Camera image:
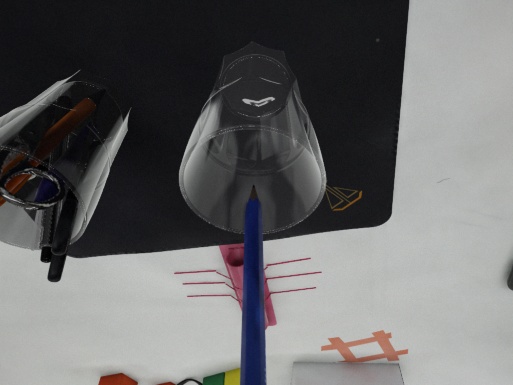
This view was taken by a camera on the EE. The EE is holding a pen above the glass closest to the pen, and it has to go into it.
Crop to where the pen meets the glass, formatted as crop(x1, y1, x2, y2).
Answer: crop(100, 20, 390, 310)
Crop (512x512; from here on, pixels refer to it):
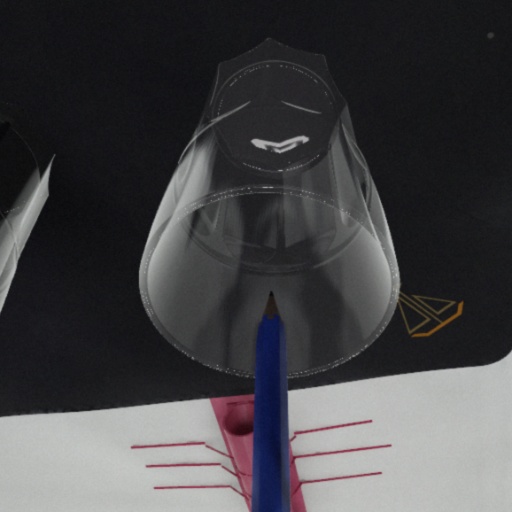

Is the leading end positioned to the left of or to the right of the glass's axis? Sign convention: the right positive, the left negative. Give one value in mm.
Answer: 0.6

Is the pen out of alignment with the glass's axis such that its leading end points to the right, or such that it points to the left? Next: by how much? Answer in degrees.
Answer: left, 1 degree

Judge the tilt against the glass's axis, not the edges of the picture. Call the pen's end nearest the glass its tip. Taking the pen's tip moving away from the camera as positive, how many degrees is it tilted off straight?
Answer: 7°

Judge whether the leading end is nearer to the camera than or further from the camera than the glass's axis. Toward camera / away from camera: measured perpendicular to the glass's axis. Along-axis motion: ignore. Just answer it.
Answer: nearer

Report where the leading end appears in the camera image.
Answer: [271, 291]

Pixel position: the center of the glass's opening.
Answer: [269, 296]

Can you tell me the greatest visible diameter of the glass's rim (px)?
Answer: 246 px

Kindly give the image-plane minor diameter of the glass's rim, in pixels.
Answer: 181 px

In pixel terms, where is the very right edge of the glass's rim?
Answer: [391, 300]

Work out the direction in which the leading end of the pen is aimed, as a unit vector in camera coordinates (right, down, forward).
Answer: [0.00, -0.60, 0.80]

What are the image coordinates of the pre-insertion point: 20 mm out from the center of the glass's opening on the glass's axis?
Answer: [267, 344]

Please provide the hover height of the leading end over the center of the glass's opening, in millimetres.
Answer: 4.2 mm

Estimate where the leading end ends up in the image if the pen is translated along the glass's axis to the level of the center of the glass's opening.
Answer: [271, 281]
